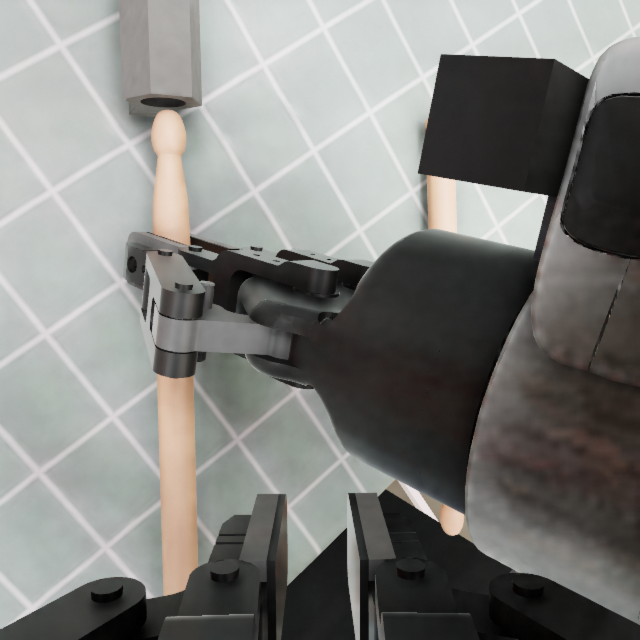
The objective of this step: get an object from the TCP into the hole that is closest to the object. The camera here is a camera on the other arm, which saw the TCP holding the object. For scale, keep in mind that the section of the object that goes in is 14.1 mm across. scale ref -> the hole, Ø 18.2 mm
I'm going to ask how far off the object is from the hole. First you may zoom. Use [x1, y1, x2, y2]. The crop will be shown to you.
[100, 50, 290, 240]
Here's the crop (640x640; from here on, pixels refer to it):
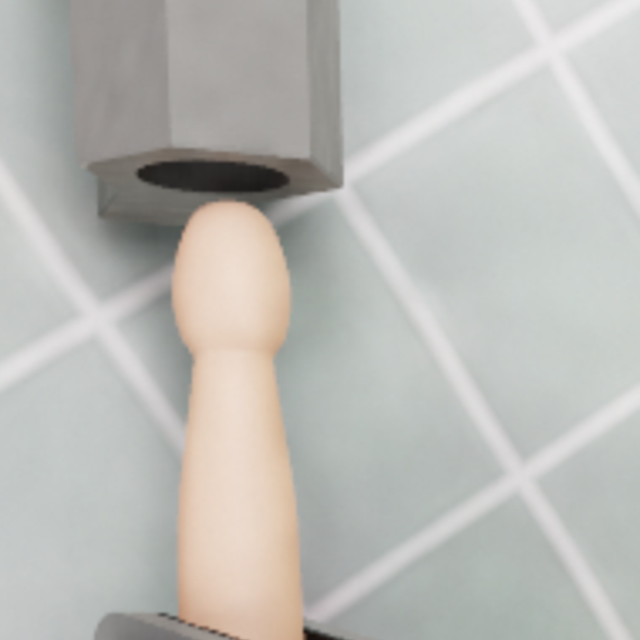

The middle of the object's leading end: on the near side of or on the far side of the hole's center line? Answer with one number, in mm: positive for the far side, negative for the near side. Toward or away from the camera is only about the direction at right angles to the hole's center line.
-2.5

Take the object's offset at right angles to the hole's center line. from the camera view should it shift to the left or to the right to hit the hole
to the left

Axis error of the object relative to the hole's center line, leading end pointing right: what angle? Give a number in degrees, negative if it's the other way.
0.3

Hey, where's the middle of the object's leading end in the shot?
(229, 203)

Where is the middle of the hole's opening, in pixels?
(213, 177)

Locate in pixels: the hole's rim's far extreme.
(214, 193)

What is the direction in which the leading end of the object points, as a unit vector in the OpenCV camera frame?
[0.00, -0.99, -0.11]

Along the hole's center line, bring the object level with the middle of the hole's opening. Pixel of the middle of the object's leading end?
(228, 173)

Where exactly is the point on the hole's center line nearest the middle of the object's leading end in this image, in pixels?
(214, 206)
